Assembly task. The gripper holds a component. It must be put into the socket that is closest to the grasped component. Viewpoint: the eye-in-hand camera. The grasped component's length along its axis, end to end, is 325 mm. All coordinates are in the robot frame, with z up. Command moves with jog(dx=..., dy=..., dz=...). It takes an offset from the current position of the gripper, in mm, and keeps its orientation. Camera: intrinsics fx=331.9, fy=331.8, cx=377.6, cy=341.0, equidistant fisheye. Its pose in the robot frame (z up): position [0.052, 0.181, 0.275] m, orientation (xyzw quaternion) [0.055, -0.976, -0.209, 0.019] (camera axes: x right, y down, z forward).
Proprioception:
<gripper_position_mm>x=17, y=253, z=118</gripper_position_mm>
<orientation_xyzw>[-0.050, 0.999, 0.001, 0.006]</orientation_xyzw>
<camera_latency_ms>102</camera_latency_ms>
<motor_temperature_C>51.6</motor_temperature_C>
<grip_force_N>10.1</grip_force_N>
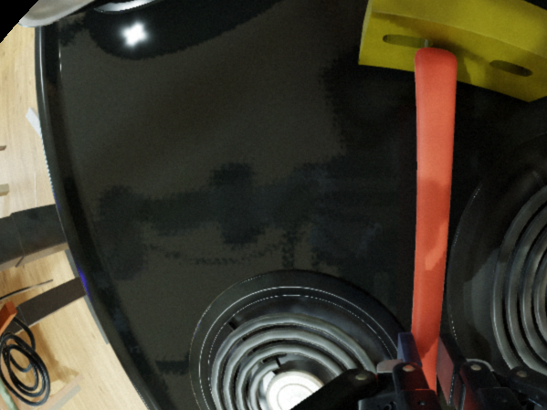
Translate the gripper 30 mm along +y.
jog(dx=0, dy=30, dz=0)
